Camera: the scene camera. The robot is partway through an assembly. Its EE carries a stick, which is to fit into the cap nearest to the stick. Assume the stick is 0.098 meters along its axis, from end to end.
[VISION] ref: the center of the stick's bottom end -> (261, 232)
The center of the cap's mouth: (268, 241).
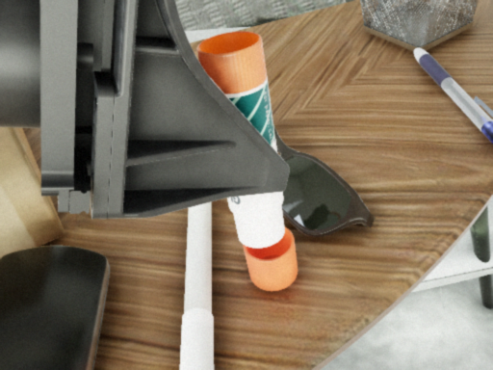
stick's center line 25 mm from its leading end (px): (254, 191)
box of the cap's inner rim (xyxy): [245, 224, 291, 259]
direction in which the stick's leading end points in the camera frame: [0.15, 0.83, 0.54]
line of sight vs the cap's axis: 43°
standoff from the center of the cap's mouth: 11 mm
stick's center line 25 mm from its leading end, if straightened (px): (254, 195)
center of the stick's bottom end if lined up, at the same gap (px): (265, 227)
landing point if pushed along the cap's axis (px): (264, 247)
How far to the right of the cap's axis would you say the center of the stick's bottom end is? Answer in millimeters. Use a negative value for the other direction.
-3
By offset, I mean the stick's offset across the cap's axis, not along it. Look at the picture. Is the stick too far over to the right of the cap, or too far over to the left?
left
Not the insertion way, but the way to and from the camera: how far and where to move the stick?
3 mm farther from the camera
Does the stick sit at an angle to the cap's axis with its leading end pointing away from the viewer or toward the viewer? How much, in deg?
7° toward
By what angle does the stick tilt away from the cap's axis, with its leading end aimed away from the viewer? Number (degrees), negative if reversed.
-7
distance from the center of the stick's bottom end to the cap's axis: 4 mm
